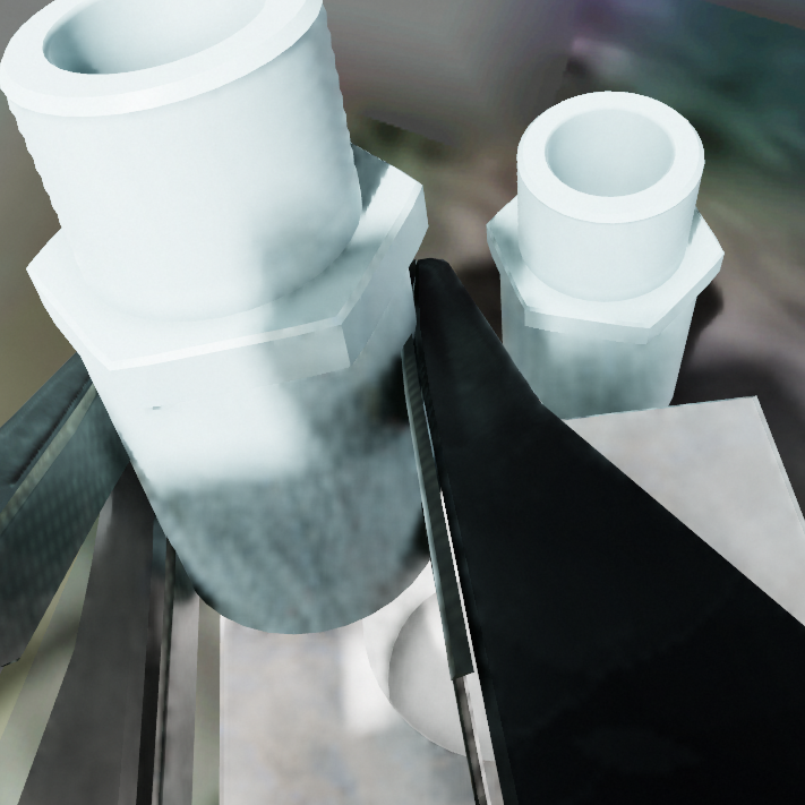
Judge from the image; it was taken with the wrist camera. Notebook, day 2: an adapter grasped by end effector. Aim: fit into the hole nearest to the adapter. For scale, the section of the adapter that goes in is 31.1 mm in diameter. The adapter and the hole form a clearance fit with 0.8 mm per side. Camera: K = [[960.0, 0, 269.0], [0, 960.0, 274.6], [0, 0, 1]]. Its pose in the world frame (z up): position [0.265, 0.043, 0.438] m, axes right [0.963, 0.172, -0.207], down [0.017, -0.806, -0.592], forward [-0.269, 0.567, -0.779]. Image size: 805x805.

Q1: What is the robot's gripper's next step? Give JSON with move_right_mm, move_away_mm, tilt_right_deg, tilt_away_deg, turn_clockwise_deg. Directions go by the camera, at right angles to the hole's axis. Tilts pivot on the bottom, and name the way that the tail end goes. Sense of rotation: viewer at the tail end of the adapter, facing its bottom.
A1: {"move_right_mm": 17.6, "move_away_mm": -9.0, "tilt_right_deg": -2, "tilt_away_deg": -13, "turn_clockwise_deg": 0}

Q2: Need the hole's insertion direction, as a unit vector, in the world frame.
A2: [0.00, 0.00, -1.00]

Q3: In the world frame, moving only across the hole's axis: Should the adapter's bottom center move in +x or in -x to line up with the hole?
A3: +x

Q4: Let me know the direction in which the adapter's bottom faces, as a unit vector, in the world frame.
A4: [0.05, -0.23, -0.97]

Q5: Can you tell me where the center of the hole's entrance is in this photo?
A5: x=489, y=621

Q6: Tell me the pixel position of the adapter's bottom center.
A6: x=307, y=510

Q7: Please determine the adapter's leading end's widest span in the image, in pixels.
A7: 275 px

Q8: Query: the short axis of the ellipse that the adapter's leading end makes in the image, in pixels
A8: 222 px

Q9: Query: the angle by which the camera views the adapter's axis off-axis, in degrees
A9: 38°

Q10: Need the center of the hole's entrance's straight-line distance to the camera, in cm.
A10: 13.4 cm

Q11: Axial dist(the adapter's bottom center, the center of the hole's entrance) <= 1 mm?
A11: no

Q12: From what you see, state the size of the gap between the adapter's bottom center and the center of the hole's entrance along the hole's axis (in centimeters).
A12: 2.61 cm

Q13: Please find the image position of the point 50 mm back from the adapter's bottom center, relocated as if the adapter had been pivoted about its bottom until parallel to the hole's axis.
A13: x=188, y=236

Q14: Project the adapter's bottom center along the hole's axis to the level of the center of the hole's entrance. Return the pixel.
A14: x=341, y=587

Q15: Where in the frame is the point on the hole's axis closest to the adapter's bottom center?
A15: x=482, y=545
